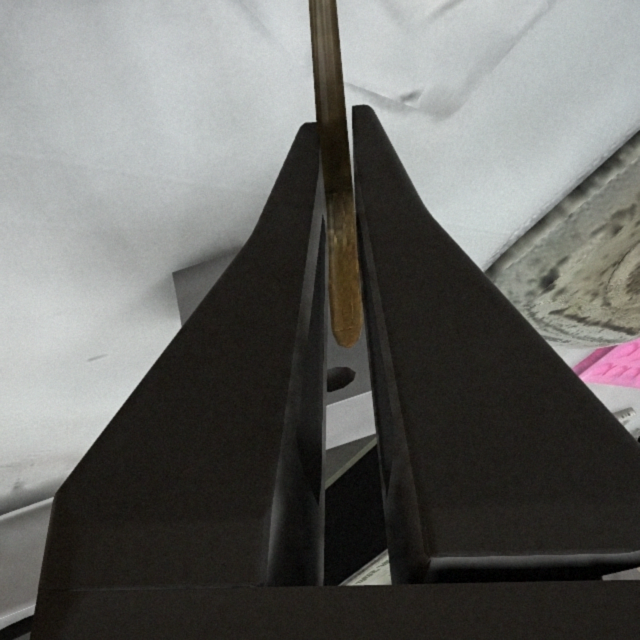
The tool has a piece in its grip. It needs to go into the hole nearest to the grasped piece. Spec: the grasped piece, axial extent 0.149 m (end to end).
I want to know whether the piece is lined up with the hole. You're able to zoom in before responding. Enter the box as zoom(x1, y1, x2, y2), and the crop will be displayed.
zoom(290, 260, 470, 440)
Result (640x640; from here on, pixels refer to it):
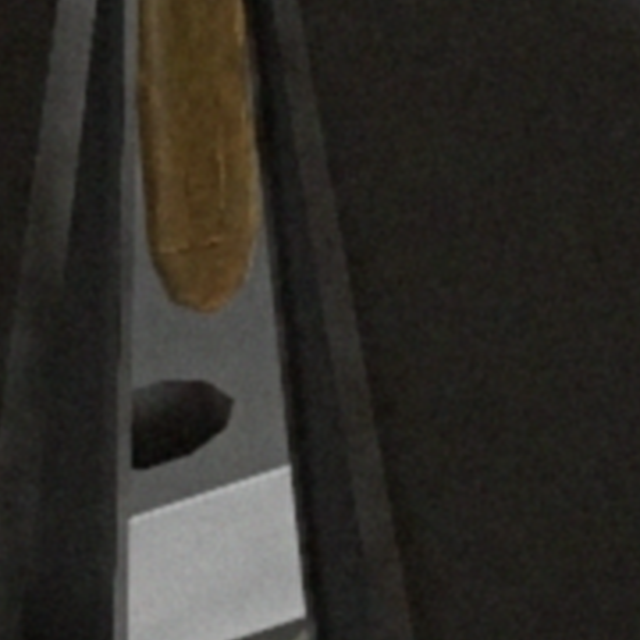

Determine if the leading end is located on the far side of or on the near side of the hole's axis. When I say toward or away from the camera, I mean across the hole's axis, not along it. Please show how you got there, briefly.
Leading end at x=208, y=303, hole at x=155, y=424
Gap along the axis ≈ 22.2 mm
Pushed straight in, it lands at x=245, y=435
Its miss has a component of 37.5 px to the near side
Scale that way ≈ 11.03 px/mm
Offset = 37.5 / 11.03 = 3.4 mm
Answer: Near side

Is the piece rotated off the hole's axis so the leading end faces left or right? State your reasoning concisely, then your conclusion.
Leading end at x=208, y=303
30 mm back along its center line: x=190, y=59
If it were straight, that would be at x=143, y=66
The difference has a component of 46.6 px right
At about 16.39 px/mm, that's 46.6 / 16.39 = 2.8 mm
Its tail end leans asin(2.8 / 30) = 5° that way, so its leading end points left
Answer: Left

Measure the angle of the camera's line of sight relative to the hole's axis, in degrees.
27°

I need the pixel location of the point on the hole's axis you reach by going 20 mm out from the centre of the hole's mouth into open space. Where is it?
x=114, y=306

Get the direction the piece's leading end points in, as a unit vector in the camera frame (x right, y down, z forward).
[0.08, 0.53, 0.84]
